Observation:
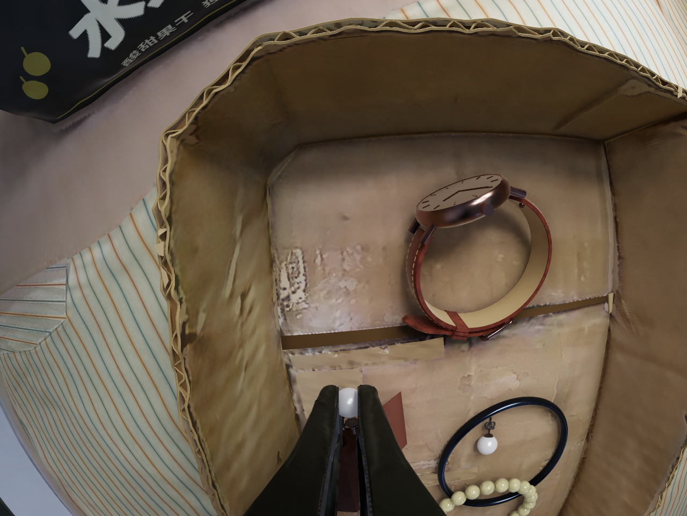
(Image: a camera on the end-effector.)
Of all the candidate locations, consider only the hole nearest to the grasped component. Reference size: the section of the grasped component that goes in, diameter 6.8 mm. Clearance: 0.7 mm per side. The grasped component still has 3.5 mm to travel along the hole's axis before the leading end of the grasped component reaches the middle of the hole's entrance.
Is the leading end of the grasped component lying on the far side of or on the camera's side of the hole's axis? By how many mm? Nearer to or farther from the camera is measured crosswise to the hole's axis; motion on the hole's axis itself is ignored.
Camera's side, 2.3 mm

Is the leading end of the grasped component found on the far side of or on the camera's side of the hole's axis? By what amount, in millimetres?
Camera's side, 2.3 mm

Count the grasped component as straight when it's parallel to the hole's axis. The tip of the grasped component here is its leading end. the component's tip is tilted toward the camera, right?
no

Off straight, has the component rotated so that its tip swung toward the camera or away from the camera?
Away from the camera

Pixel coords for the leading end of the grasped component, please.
[354, 434]

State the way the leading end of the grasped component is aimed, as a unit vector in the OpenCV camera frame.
[0.15, 0.97, 0.19]

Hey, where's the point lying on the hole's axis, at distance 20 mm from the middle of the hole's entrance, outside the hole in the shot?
[324, 393]

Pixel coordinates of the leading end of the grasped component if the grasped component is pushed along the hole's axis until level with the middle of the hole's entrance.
[356, 442]

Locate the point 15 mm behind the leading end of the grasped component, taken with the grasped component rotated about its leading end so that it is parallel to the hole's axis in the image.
[346, 396]
